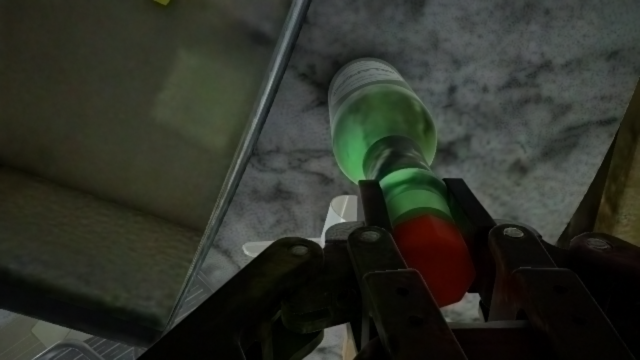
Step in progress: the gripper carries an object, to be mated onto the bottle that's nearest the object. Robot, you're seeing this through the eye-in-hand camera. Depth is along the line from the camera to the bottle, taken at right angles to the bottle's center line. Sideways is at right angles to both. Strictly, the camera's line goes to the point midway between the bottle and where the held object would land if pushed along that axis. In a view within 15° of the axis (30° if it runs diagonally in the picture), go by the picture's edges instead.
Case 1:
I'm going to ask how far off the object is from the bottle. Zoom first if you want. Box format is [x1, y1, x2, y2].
[350, 170, 510, 330]
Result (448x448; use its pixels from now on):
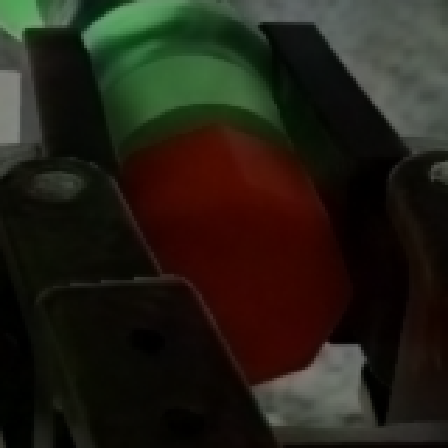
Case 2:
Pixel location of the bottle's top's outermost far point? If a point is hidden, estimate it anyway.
[231, 273]
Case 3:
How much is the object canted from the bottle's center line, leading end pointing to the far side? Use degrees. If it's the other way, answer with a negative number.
0
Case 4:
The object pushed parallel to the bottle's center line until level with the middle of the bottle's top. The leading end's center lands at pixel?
[201, 212]
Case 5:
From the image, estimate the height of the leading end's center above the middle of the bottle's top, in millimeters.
2.8 mm
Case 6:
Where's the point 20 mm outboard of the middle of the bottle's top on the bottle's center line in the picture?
[243, 303]
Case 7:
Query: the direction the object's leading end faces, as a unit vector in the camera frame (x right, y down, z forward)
[-0.01, -0.40, 0.92]
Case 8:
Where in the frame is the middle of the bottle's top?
[201, 193]
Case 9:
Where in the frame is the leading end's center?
[207, 226]
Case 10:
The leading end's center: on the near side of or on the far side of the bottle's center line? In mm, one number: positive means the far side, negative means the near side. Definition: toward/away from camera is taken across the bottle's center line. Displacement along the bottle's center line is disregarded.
2.4
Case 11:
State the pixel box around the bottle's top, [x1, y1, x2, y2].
[99, 102, 303, 279]
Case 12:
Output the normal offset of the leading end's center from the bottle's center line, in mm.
2.5 mm
